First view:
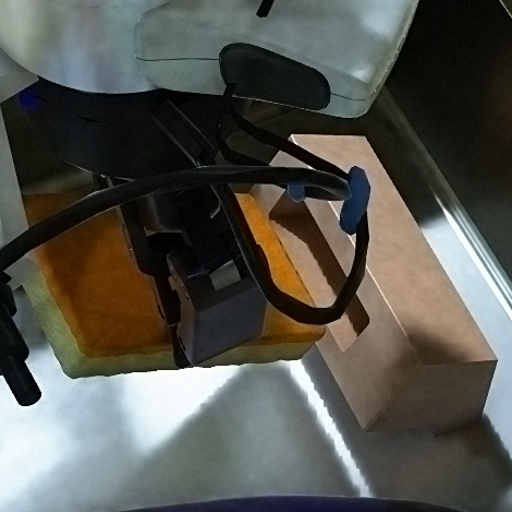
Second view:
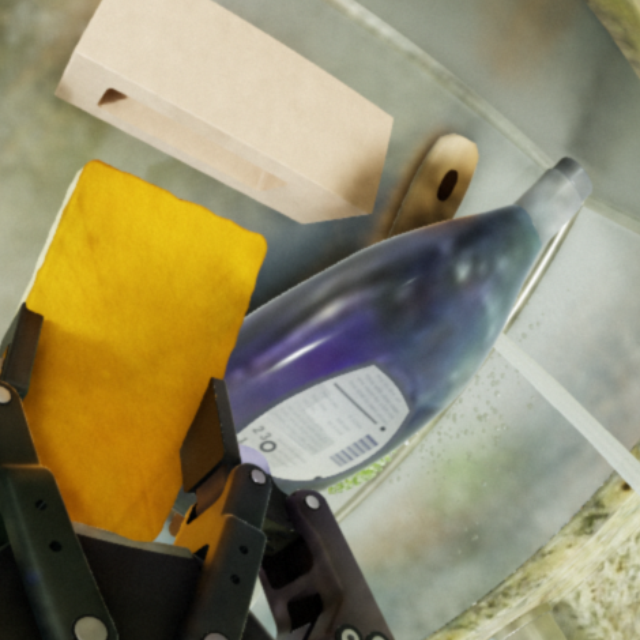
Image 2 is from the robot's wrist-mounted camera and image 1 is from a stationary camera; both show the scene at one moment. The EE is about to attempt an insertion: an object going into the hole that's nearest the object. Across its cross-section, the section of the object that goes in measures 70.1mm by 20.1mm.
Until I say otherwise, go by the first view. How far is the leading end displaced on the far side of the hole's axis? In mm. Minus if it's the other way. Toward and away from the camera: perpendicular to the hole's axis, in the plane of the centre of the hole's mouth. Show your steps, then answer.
The first view: leading end at [280, 275], hole at [317, 266]
The second view: leading end at [177, 201], hole at [192, 144]
Let g be the gap along the axis, d the offset away from the first view's camera, and s the offset downward in the first view
s ≈ 3.1 mm
In the first view it looks 14.8 mm out along the axis: 0.75 g + 0.67 d = 14.8
In the second view it looks 2.5 mm across the axis (right is positive): -0.81 d + 0.58 s = 2.5
Solving: g = 20.5 mm, d = -0.9 mm
So: -0.9
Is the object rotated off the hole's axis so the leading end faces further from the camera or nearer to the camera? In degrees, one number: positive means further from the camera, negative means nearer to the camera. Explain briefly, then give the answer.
If it were straight, the object would be seen about 49° from end-on
It's seen about 47° from end-on
Its rear end leans 49 - 47 = 2° nearer to the camera, so its leading end points further from the camera
So: 2
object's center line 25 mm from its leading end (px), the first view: [232, 277]
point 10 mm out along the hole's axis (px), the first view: [298, 267]
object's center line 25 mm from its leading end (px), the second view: [151, 269]
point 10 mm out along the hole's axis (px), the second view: [182, 169]
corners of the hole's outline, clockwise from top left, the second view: [109, 86], [290, 183], [259, 192], [94, 105]
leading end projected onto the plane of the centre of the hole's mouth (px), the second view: [198, 148]
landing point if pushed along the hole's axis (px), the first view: [319, 274]
